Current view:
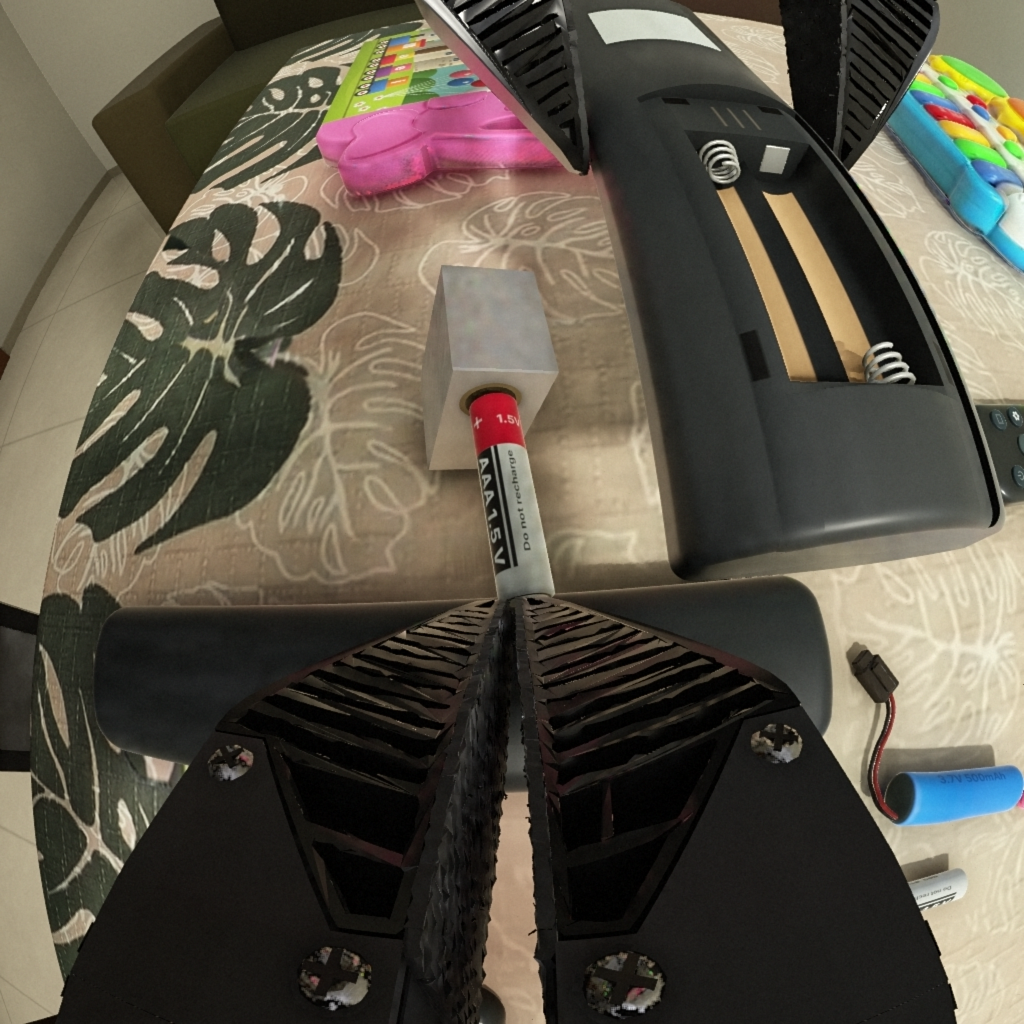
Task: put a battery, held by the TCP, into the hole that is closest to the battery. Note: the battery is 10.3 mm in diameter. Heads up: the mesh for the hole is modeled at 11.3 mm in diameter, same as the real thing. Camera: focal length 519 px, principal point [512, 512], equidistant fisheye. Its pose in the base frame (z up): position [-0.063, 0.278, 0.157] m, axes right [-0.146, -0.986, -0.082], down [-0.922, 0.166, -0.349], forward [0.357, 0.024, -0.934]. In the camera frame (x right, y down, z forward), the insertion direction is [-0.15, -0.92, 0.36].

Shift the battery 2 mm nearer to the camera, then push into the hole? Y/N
No. That move goes the wrong way. Tilt the battery's tail end 4 degrees further from the camera, pivoting on its leading end. Move the battery 2 mm further from the camera. Then push it straight in.
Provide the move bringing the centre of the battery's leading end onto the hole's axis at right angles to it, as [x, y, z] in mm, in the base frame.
[0.0, 0.4, -2.5]
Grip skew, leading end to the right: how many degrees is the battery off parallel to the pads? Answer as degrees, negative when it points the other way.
-6
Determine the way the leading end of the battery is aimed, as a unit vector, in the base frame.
[1.00, 0.02, -0.06]
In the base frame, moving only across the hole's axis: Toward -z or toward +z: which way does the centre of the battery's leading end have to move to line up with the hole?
-z
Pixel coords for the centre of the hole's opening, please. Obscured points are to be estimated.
[490, 401]
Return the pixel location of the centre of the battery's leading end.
[492, 402]
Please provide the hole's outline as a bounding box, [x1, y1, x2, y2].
[465, 386, 515, 415]
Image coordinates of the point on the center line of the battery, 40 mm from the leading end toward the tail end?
[523, 578]
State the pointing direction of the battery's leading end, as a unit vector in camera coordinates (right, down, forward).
[-0.16, -0.90, 0.41]
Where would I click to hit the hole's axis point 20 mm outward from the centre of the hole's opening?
[503, 482]
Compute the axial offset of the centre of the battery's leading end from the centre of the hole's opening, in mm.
2 mm
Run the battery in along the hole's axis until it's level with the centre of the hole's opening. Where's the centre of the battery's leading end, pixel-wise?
[491, 395]
